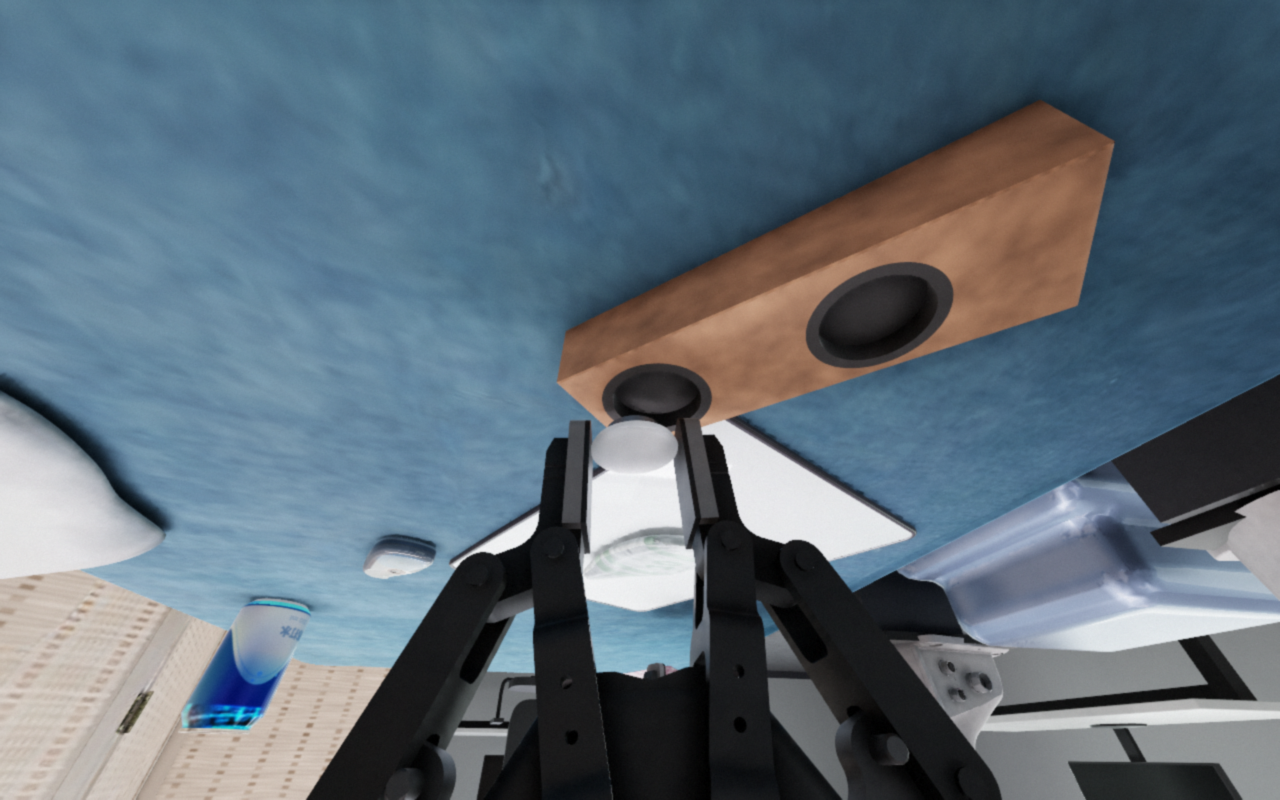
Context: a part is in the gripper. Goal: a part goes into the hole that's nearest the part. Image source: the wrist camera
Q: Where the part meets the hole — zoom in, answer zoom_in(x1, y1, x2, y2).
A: zoom_in(490, 280, 750, 540)
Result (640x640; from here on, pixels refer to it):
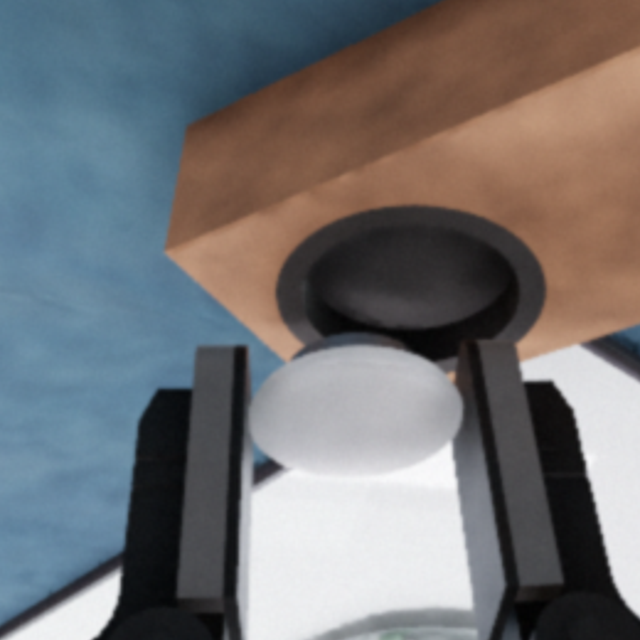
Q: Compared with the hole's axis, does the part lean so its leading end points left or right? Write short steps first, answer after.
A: Leading end at (353, 373)
10 mm back along its center line: (356, 434)
If it were straight, that would be at (351, 433)
The difference has a component of 4.8 px right
At about 7.35 px/mm, that's 4.8 / 7.35 = 0.7 mm
Its back end leans asin(0.7 / 10) = 4° that way, so its leading end points left
So: left
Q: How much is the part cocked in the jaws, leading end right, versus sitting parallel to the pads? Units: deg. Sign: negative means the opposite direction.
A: 0
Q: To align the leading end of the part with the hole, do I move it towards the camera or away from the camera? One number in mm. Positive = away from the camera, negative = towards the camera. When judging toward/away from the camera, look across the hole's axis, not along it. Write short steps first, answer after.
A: Leading end at (353, 373), hole at (410, 299)
Gap along the axis ≈ 13.8 mm
Pushed straight in, it lands at (354, 298)
Its miss has a component of 1.6 px towards the camera
Scale that way ≈ 4.22 px/mm
Offset = 1.6 / 4.22 = 0.4 mm
So: +0.4
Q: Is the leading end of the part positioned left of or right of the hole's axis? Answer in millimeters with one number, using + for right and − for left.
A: -8.3
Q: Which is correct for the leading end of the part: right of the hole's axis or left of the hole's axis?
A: left
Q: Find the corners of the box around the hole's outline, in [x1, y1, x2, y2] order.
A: [301, 224, 519, 363]
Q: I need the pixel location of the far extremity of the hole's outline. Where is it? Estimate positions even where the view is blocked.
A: (408, 363)
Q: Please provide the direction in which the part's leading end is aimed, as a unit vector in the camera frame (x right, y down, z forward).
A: [-0.06, -0.78, 0.62]
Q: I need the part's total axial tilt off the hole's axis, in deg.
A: 4
